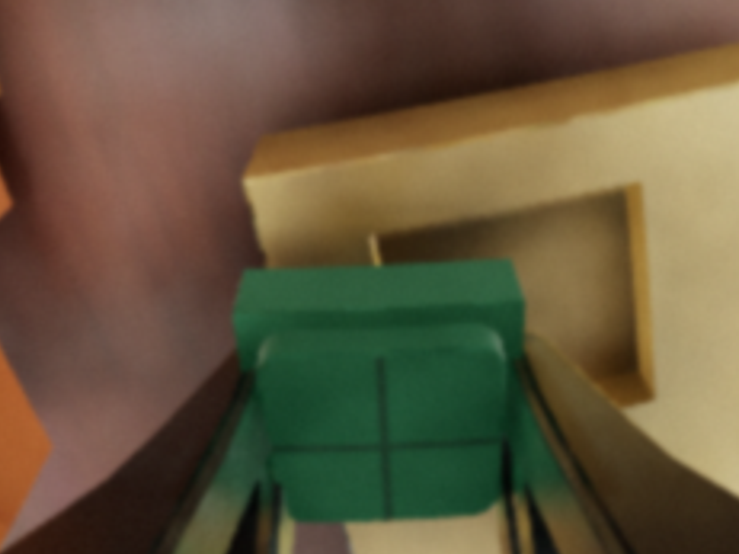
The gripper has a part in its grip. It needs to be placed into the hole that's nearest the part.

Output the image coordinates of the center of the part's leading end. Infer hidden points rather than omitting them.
(382, 371)

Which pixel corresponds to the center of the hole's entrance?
(524, 327)

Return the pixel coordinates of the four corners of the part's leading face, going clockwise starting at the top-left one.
(243, 268), (511, 257), (503, 453), (272, 462)

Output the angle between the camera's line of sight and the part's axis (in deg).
37 deg

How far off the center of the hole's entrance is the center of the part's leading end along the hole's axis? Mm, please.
10.8 mm

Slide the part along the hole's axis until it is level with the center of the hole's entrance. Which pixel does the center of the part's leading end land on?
(381, 328)

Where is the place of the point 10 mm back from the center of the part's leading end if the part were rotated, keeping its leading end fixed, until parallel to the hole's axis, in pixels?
(384, 419)

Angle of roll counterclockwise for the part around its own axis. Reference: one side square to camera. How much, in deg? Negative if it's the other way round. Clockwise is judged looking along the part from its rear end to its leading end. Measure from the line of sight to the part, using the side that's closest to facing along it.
1

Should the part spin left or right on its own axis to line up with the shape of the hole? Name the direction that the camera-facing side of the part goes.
Left

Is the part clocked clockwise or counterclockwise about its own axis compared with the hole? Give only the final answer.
Clockwise

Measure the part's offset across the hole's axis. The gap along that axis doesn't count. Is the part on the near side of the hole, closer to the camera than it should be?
Yes

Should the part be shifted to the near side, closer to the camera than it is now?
No

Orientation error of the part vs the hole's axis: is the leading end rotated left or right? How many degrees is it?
Right, 1 deg

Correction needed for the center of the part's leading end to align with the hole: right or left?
Right

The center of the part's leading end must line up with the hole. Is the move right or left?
Right
